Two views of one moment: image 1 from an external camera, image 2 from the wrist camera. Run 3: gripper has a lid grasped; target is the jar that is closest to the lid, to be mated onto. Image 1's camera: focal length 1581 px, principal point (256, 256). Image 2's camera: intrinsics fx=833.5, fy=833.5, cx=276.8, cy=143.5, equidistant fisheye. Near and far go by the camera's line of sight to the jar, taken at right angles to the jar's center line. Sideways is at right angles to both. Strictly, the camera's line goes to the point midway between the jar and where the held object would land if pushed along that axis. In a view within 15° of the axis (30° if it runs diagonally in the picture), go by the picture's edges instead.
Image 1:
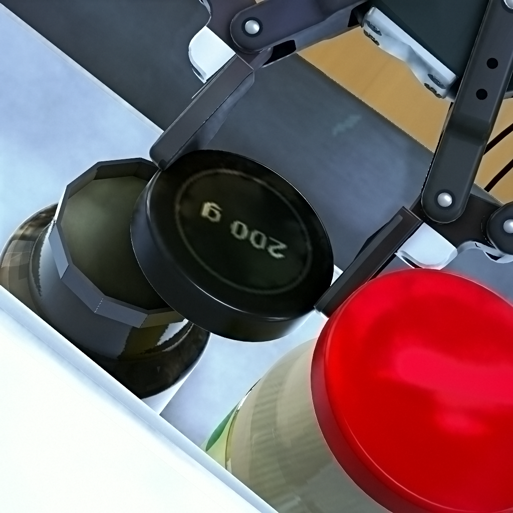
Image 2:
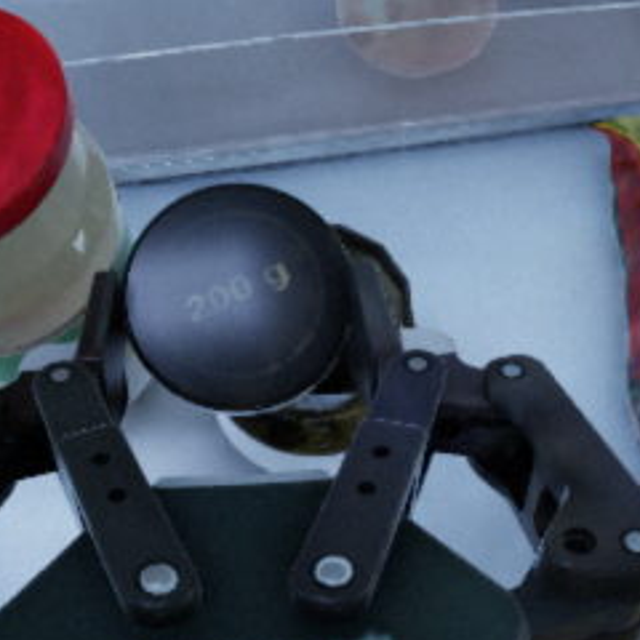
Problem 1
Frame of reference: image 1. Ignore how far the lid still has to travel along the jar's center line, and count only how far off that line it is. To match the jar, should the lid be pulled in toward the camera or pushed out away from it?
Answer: Pushed out

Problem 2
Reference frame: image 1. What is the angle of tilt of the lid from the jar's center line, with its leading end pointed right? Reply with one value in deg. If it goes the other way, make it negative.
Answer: -2

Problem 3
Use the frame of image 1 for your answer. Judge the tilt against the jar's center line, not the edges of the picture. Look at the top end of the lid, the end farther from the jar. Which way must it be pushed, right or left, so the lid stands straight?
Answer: Left

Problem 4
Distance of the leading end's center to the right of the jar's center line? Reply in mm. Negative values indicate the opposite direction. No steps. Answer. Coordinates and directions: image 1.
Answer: 22.6

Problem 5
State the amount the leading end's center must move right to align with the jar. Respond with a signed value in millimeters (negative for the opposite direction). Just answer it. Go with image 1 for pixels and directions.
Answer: -22.6

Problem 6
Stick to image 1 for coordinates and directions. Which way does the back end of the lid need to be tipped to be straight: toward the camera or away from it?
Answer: The back end needs to be tipped toward the camera.

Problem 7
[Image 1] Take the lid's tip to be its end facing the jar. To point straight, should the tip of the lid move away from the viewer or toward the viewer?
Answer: away
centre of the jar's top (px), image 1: (144, 234)
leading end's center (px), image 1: (225, 254)
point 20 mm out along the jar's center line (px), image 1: (165, 199)
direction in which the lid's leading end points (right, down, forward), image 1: [-0.45, 0.56, 0.69]
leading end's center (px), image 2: (238, 302)
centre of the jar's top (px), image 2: (320, 306)
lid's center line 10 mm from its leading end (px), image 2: (237, 294)
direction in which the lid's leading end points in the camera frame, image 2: [-0.02, 0.37, 0.93]
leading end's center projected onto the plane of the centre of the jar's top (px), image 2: (240, 321)
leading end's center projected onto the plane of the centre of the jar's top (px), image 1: (208, 279)

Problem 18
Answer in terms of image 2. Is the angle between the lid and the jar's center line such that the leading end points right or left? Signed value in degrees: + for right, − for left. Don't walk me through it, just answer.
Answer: -1

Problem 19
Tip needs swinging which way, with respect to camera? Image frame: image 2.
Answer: Toward the camera.
